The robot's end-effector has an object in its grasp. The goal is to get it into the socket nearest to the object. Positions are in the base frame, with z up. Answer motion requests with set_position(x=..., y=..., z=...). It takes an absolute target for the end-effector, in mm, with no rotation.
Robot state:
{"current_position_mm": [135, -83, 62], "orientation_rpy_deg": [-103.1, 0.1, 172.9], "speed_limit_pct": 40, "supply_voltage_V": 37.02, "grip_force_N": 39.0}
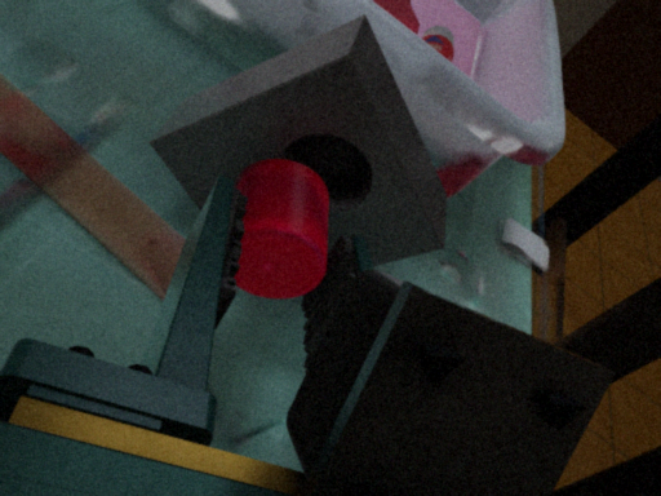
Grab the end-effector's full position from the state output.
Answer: [135, -83, 62]
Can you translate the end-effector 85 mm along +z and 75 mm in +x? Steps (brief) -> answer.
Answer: Now at [135, -83, 62]
Move by [75, 0, 85]
x: 135 + 75 = 210
y: -83 + 0 = -83
z: 62 + 85 = 147
Answer: set_position(x=210, y=-83, z=147)
